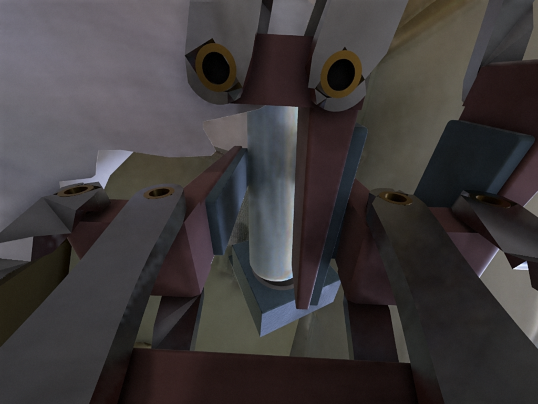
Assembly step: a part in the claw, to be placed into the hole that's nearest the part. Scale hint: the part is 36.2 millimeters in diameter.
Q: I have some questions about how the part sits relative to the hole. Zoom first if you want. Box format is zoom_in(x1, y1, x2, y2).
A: zoom_in(200, 40, 510, 350)
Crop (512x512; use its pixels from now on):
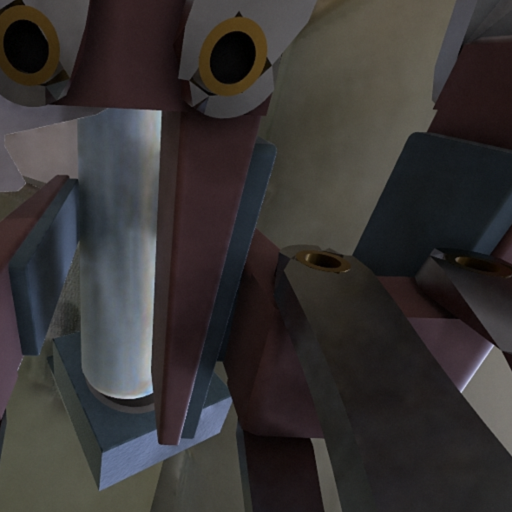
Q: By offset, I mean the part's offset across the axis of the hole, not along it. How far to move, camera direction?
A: 10 mm away from the camera.
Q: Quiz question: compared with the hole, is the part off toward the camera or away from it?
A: Toward it
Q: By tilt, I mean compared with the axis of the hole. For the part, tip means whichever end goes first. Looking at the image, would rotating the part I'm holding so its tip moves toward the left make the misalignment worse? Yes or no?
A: No
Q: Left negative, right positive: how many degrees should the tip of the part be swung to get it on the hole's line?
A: -5°
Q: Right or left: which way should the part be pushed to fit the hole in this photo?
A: It should be pushed to the right.
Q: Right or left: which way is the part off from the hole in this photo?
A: It's off to the left.
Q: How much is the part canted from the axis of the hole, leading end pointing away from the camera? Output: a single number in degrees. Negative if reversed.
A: -9
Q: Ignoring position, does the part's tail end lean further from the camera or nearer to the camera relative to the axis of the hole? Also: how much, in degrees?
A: further, 9°
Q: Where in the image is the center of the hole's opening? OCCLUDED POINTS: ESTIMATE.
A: (131, 371)
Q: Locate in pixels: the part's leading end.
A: (125, 368)
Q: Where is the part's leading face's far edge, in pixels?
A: (129, 344)
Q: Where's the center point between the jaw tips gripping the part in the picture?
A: (126, 209)
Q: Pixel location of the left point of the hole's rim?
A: (91, 364)
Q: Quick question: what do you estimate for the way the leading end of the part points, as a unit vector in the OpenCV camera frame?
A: [0.01, 0.92, 0.39]
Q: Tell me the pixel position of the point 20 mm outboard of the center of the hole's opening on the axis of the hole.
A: (135, 339)
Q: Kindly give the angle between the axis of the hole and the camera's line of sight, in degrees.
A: 41°
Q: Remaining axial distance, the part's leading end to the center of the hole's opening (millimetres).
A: 12 mm
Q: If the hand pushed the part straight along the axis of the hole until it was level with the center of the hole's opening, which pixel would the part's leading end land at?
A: (123, 388)
